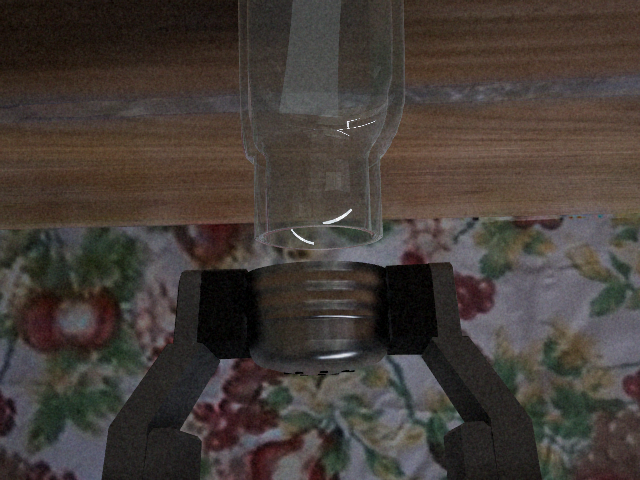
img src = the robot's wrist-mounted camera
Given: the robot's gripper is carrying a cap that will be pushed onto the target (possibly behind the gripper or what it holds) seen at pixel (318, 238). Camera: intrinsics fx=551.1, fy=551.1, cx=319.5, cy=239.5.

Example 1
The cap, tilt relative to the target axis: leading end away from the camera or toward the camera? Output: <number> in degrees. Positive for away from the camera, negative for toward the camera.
+2
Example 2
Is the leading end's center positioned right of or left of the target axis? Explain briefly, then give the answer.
Leading end at (316, 275), target at (318, 238)
Gap along the axis ≈ 8.7 mm
Pushed straight on, it lands at (315, 238)
Its miss has a component of 3.4 px left
Scale that way ≈ 4.26 px/mm
Offset = 3.4 / 4.26 = 0.8 mm
Answer: left
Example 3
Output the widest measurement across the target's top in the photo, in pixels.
128 px
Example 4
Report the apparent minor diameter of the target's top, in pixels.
26 px
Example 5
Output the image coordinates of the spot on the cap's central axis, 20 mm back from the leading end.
(319, 363)
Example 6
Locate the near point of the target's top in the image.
(318, 224)
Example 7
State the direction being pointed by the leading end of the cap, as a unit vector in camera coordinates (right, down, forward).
[-0.04, -0.97, 0.24]
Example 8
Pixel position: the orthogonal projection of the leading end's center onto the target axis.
(319, 275)
